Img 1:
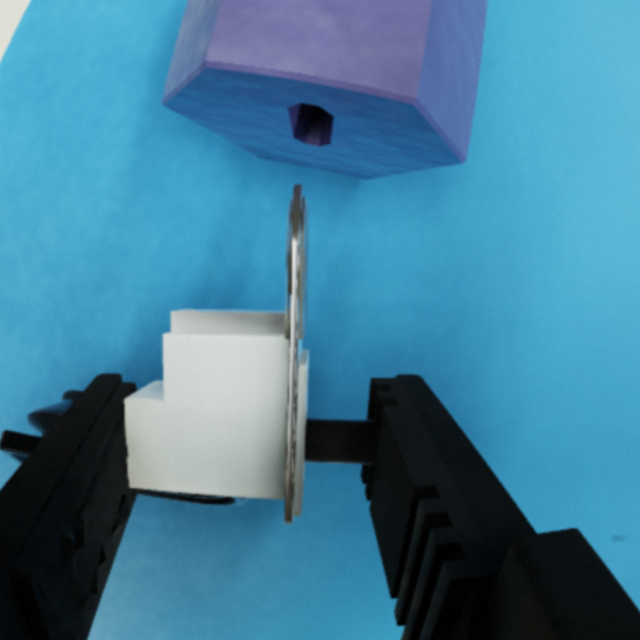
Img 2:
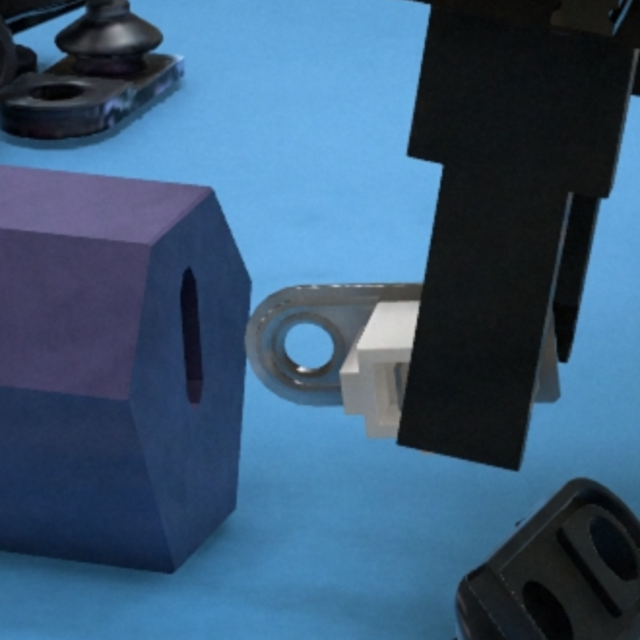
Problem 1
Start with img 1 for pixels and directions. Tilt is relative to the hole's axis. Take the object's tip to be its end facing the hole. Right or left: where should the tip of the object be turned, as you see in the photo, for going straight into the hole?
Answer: right
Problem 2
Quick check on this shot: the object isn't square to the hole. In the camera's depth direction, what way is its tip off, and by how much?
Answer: Away from the camera, 3.8°
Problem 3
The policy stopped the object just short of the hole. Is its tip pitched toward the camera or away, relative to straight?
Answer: Its tip is pitched away from the camera.
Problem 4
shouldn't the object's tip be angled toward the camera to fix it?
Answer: yes
